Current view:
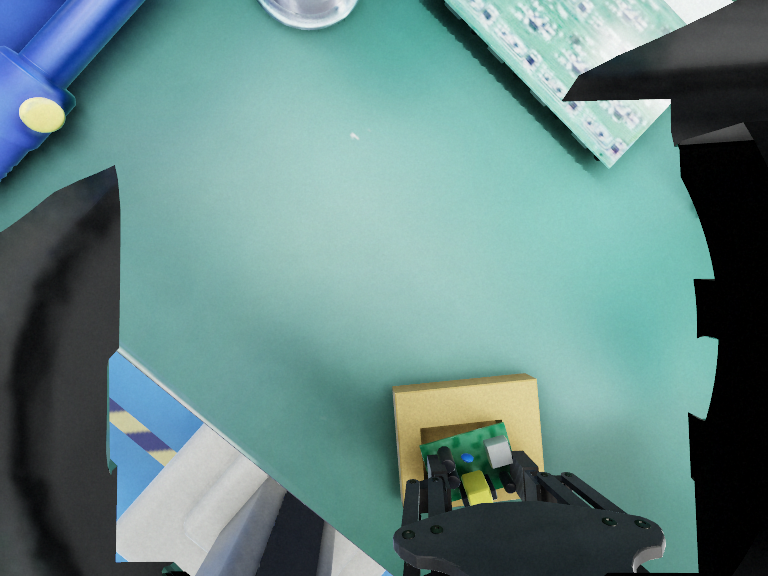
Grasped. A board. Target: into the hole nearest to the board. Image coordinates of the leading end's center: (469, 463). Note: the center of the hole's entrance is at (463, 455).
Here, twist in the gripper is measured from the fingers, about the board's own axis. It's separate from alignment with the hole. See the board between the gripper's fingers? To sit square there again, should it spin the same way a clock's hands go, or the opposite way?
It should spin the same way as a clock's hands, by 13°.
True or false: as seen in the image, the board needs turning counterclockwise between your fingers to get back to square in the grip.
False
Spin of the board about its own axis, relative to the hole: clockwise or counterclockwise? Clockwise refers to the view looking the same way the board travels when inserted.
counterclockwise
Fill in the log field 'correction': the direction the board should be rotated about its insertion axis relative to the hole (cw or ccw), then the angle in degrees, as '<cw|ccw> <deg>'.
cw 12
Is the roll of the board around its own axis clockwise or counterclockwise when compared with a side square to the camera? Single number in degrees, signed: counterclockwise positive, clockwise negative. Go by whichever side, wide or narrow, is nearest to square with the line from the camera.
-6
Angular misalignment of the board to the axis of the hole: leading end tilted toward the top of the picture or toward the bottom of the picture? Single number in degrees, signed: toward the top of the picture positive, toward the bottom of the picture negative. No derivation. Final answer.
5
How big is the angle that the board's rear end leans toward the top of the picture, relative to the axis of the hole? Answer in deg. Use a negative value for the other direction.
-5
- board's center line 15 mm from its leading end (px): (476, 480)
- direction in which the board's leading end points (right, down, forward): [0.01, -0.08, 1.00]
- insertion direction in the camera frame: [-0.07, 0.01, 1.00]
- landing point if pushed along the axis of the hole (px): (464, 455)
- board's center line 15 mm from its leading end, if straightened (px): (479, 477)
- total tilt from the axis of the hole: 7°
